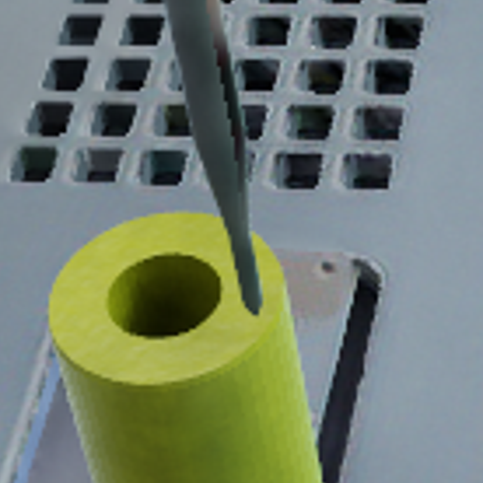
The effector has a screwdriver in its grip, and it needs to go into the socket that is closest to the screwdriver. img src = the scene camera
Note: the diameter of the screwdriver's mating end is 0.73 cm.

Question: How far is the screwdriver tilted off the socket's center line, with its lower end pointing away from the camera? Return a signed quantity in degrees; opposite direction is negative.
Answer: -7.1
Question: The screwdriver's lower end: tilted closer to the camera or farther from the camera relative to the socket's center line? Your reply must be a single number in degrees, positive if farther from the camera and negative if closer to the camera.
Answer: -7.1
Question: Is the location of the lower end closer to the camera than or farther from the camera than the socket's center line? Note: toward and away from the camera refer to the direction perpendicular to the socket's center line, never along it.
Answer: closer
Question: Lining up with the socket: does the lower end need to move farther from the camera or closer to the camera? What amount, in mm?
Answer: farther, 4 mm
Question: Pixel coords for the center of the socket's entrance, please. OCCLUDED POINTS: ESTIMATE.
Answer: (164, 295)
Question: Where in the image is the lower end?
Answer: (255, 314)
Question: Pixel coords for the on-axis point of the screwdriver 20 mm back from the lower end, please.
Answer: (206, 67)
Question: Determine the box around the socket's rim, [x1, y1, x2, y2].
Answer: [106, 253, 221, 338]
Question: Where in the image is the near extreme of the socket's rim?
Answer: (172, 336)
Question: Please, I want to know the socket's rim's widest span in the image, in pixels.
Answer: 117 px
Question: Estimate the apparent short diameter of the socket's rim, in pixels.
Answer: 83 px
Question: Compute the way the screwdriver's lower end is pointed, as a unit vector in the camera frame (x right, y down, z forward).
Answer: [0.22, 0.75, 0.62]
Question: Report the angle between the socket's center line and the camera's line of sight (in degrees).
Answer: 44.8 degrees
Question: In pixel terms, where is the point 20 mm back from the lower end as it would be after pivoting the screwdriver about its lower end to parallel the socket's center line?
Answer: (210, 91)
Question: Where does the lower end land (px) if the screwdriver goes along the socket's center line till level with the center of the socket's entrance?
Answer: (257, 323)
